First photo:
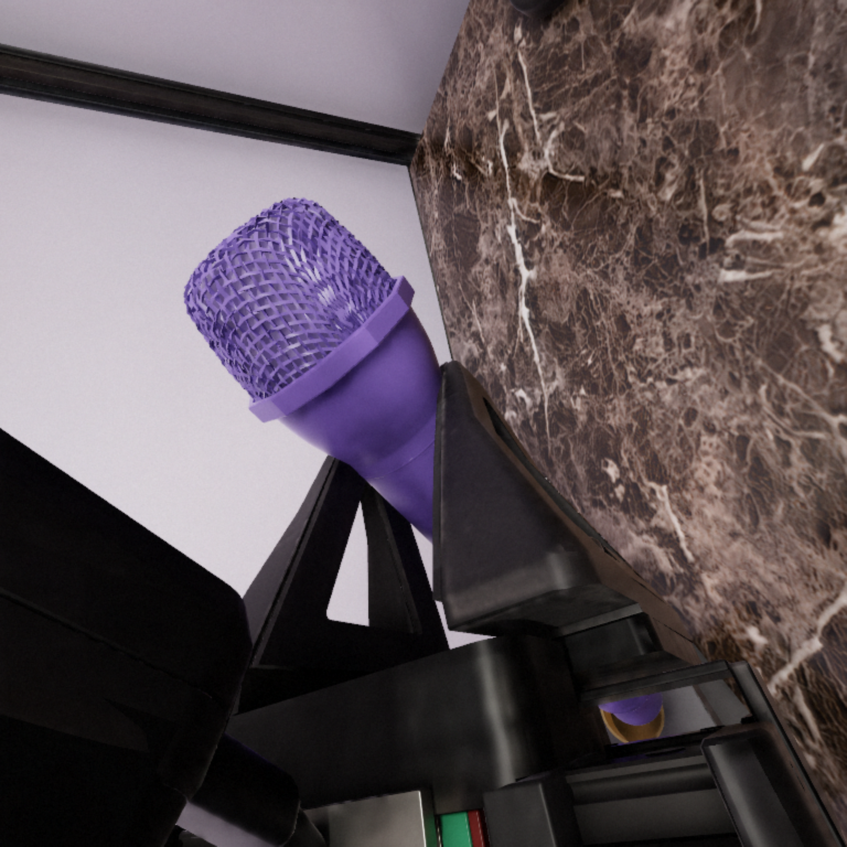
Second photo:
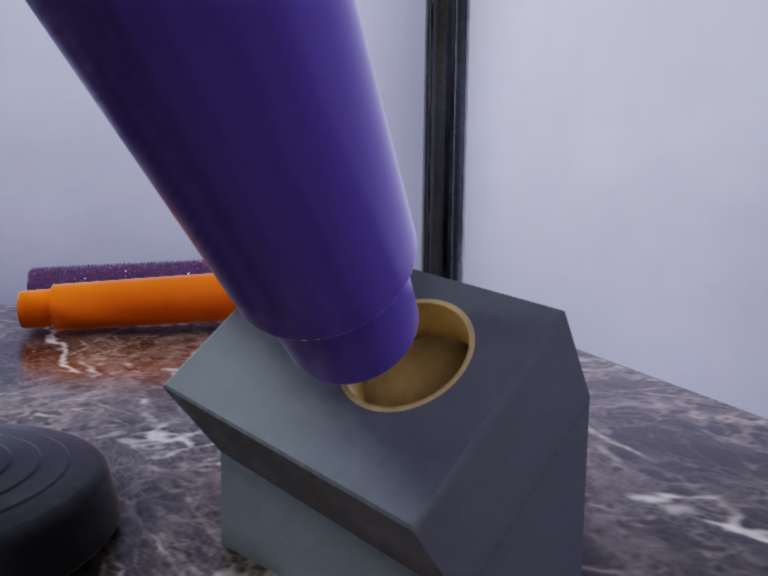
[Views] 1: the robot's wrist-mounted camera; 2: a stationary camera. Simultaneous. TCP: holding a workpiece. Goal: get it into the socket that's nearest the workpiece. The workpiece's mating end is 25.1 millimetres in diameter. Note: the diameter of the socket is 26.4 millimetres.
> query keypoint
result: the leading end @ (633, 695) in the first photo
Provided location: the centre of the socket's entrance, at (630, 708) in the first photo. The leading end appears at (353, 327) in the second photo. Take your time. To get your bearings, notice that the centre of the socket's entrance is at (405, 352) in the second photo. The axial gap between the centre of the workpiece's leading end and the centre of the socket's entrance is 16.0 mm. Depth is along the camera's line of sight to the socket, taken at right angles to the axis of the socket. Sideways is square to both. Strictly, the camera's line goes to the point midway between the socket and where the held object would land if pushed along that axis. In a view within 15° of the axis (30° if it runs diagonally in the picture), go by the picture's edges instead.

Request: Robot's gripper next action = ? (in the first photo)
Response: Swing the workpiece's back end 11.2 degrees toward the bottom of the picture and 7.8 degrees nearer to the camera, pivoting on its leading end. Move the workpiece 6 mm toward the bottom of the picture and 5 mm further from the camera. Then slide it straight in.
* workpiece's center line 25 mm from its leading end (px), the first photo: (611, 669)
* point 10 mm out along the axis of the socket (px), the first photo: (623, 705)
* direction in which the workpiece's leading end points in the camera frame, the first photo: [0.58, 0.70, 0.41]
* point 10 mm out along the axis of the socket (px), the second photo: (387, 318)
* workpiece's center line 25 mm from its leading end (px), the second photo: (314, 241)
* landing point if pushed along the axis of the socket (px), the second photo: (384, 380)
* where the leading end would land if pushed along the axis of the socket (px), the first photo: (644, 701)
